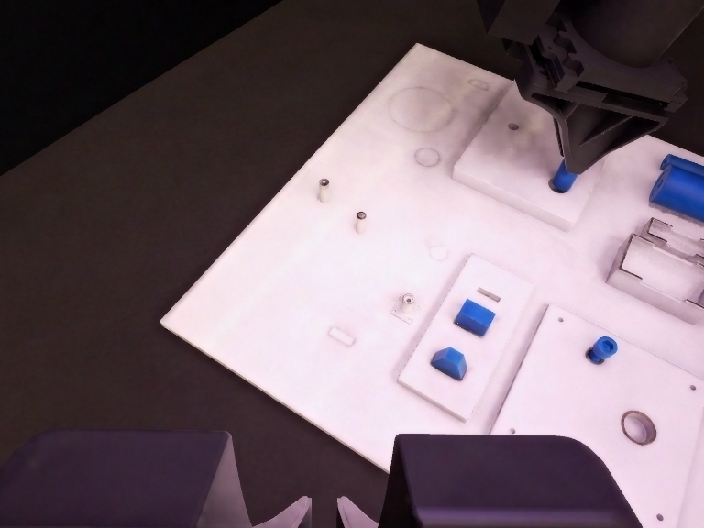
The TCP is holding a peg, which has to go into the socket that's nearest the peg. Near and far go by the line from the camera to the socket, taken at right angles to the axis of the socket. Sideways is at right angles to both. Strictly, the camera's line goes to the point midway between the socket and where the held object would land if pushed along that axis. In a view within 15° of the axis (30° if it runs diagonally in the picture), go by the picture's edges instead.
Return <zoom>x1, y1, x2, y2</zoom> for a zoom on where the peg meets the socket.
<zoom>500, 150, 600, 250</zoom>
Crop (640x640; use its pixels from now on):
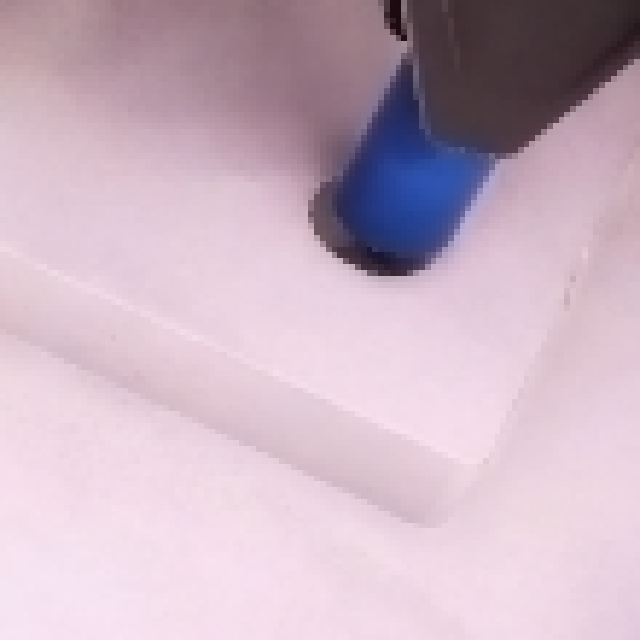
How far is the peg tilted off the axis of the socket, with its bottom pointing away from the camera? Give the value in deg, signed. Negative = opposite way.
0
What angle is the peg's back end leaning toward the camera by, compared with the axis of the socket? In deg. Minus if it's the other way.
0
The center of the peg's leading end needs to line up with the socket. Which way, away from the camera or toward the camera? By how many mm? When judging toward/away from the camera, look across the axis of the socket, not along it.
1.3 mm toward
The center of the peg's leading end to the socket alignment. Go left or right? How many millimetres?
1.1 mm left
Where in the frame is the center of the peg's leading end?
(393,211)
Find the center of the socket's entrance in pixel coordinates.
(376,223)
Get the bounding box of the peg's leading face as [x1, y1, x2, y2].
[330, 164, 456, 259]
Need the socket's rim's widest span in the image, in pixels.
137
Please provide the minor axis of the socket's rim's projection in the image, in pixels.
94
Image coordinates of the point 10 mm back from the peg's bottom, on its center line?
(424,157)
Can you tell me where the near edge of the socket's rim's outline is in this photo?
(353,265)
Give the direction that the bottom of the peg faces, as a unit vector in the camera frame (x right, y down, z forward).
[-0.04, 0.54, 0.84]
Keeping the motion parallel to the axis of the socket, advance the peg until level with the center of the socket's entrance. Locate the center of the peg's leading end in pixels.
(388,221)
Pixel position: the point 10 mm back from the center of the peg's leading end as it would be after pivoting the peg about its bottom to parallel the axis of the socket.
(424,157)
